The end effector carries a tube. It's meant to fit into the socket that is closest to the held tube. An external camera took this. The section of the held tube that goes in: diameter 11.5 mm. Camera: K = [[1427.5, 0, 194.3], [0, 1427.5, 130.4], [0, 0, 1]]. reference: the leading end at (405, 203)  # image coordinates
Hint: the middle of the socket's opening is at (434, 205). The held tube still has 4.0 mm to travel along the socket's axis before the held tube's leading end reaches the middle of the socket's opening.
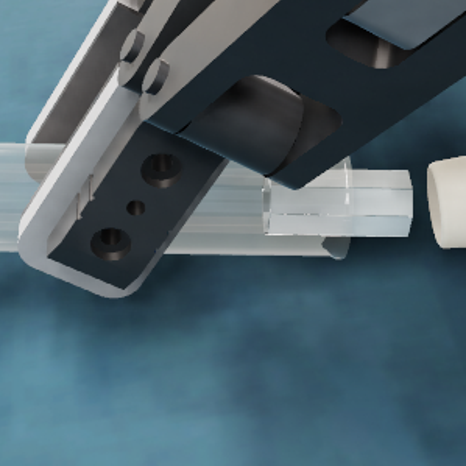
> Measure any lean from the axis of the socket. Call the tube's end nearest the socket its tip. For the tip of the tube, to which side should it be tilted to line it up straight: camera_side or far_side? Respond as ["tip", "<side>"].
["tip", "camera_side"]
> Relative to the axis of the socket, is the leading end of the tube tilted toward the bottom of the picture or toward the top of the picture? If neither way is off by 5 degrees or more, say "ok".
down
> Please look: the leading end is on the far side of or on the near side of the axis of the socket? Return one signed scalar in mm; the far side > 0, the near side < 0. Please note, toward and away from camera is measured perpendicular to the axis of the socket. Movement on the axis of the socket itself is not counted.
7.7
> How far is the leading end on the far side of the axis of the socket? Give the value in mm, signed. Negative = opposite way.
7.7
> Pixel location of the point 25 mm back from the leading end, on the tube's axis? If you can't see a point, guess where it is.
(263, 201)
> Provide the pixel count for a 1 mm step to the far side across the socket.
0.8
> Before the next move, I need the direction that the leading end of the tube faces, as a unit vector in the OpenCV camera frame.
[1.00, 0.02, 0.08]
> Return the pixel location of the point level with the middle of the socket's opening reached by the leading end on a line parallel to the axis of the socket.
(427, 201)
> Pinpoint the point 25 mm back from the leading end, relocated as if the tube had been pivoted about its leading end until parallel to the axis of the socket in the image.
(263, 221)
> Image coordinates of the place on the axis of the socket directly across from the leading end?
(411, 208)
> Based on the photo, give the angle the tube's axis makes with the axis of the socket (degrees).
10
